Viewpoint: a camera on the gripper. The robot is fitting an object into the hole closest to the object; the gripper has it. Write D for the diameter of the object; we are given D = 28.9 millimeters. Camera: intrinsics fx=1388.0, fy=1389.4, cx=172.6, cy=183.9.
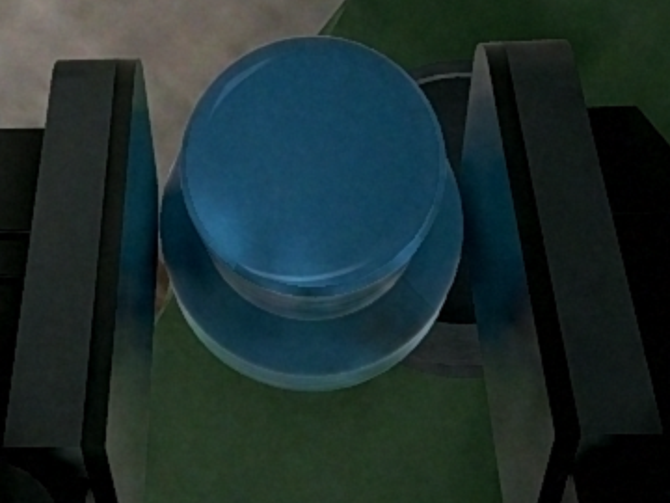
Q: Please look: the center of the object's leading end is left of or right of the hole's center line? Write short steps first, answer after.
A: Leading end at (308, 248), hole at (462, 220)
Gap along the axis ≈ 13.1 mm
Pushed straight in, it lands at (321, 235)
Its miss has a component of 140.6 px left
Scale that way ≈ 9.17 px/mm
Offset = 140.6 / 9.17 = 15.3 mm
Answer: left

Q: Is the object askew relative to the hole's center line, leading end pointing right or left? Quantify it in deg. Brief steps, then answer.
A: Leading end at (308, 248)
30 mm back along its center line: (310, 200)
If it were straight, that would be at (269, 287)
The difference has a component of 38.9 px right
At about 12.3 px/mm, that's 38.9 / 12.3 = 3.2 mm
Its rear end leans asin(3.2 / 30) = 6° that way, so its leading end points left
Answer: left, 6°

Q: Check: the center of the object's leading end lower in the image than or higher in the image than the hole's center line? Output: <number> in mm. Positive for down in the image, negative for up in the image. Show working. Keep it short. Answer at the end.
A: Leading end at (308, 248), hole at (462, 220)
Gap along the axis ≈ 13.1 mm
Pushed straight in, it lands at (321, 235)
Its miss has a component of 18.2 px down in the image
Scale that way ≈ 9.04 px/mm
Offset = 18.2 / 9.04 = 2.0 mm
Answer: 2.0

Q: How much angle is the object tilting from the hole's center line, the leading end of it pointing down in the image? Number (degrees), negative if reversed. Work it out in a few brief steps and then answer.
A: Leading end at (308, 248)
30 mm back along its center line: (310, 200)
If it were straight, that would be at (269, 287)
The difference has a component of 87.1 px up in the image
At about 12.29 px/mm, that's 87.1 / 12.29 = 7.1 mm
Its rear end leans asin(7.1 / 30) = 14° that way, so its leading end points down in the image
Answer: 14
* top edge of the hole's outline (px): (464, 72)
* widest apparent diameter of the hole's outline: 300 px
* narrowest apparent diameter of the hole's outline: 291 px
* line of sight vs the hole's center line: 5°
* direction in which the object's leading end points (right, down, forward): [0.09, 0.17, 0.98]
